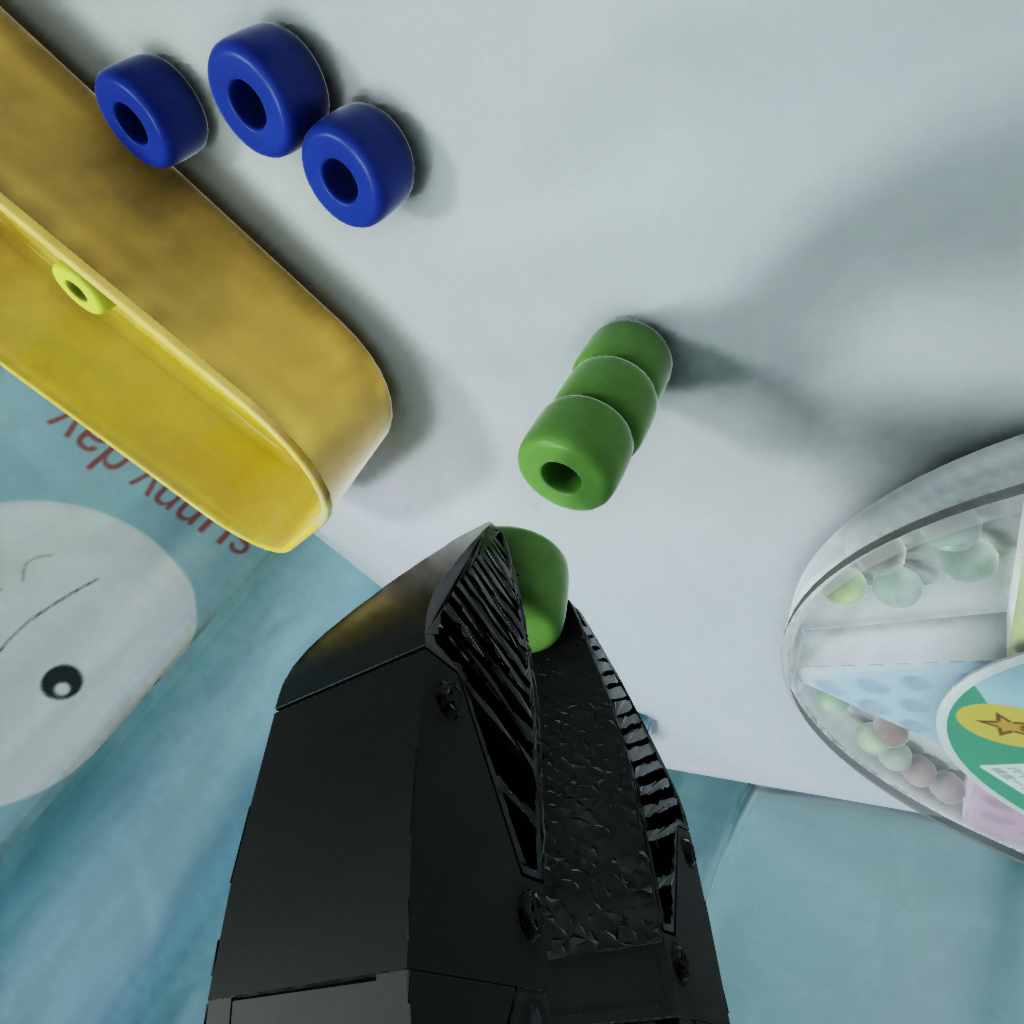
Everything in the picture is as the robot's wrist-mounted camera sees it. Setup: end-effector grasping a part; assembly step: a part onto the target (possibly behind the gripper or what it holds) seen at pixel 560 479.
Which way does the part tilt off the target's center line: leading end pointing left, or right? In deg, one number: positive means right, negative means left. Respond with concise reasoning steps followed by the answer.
Leading end at (512, 557)
10 mm back along its center line: (505, 593)
If it were straight, that would be at (492, 591)
The difference has a component of 12.4 px right
At about 4.39 px/mm, that's 12.4 / 4.39 = 2.8 mm
Its back end leans asin(2.8 / 10) = 16° that way, so its leading end points left
So: -16

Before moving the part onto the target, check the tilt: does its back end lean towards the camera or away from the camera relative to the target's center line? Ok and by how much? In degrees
Towards, 10 degrees

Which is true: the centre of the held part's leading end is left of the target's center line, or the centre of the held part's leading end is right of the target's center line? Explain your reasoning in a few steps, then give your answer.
Leading end at (512, 557), target at (560, 479)
Gap along the axis ≈ 26.5 mm
Pushed straight on, it lands at (558, 478)
Its miss has a component of 2.5 px left
Scale that way ≈ 3.83 px/mm
Offset = 2.5 / 3.83 = 0.7 mm
So: Left

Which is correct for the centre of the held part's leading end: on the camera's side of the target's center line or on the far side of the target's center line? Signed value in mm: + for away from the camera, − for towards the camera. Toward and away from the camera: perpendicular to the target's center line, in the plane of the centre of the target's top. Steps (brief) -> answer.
Leading end at (512, 557), target at (560, 479)
Gap along the axis ≈ 26.5 mm
Pushed straight on, it lands at (558, 478)
Its miss has a component of 1.1 px away from the camera
Scale that way ≈ 2.25 px/mm
Offset = 1.1 / 2.25 = 0.5 mm
So: 0.5
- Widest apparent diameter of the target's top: 100 px
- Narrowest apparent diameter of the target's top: 59 px
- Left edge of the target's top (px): (517, 454)
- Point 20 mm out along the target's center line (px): (527, 537)
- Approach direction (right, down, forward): [0.45, -0.73, 0.51]
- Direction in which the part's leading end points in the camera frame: [0.15, -0.76, 0.63]
